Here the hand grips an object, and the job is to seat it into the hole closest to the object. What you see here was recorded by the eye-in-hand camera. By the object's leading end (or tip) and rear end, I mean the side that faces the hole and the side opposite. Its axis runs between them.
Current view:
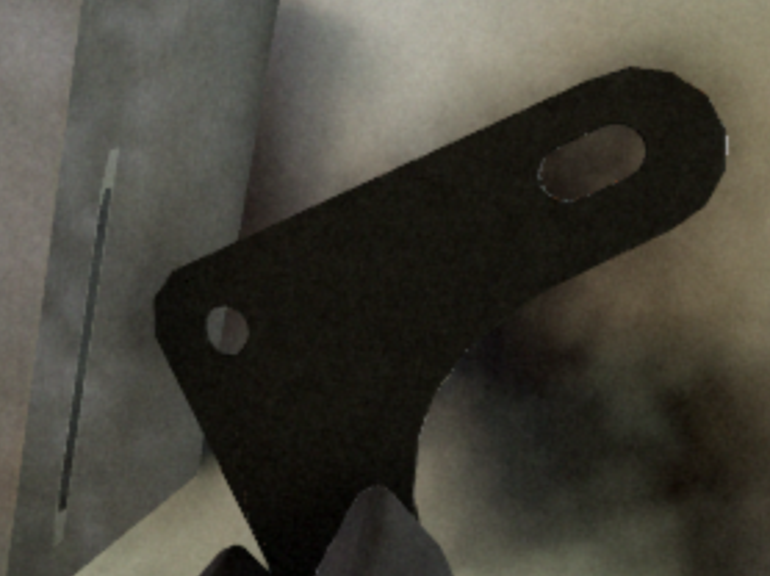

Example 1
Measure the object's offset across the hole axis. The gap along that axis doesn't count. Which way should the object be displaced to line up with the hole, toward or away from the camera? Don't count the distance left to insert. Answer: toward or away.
toward

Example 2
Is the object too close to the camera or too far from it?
Too far

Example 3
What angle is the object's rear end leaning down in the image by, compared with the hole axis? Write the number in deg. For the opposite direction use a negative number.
7

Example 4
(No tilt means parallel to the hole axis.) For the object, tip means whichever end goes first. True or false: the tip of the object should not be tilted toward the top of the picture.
True

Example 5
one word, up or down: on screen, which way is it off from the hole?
up

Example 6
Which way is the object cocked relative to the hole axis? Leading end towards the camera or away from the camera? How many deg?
0°
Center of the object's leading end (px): [154, 298]
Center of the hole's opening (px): [83, 356]
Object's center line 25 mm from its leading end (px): [318, 370]
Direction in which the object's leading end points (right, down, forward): [-0.85, -0.36, 0.39]
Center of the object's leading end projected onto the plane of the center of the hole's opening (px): [121, 289]
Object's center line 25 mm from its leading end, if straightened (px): [327, 346]
